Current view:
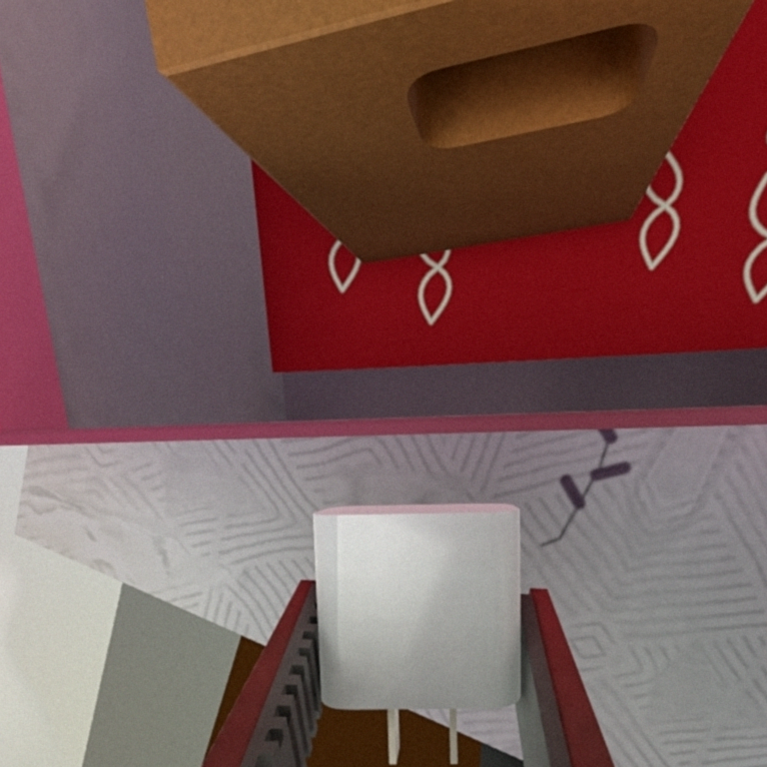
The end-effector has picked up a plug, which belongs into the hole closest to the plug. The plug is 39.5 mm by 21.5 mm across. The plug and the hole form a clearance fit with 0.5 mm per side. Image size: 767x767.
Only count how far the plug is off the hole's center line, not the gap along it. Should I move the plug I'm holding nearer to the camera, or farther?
I should move it farther.
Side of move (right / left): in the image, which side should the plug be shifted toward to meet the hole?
Right
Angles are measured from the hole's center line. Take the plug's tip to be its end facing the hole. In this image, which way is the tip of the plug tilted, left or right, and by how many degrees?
Right, 4 degrees
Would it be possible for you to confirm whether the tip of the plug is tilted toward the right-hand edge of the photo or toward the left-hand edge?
It is tilted toward the right-hand edge.
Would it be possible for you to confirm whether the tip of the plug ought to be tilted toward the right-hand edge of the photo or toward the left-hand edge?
It ought to be tilted toward the left-hand edge.
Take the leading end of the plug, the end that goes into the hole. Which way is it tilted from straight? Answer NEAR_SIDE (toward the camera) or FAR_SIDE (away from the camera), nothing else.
FAR_SIDE
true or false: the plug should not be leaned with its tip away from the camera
true
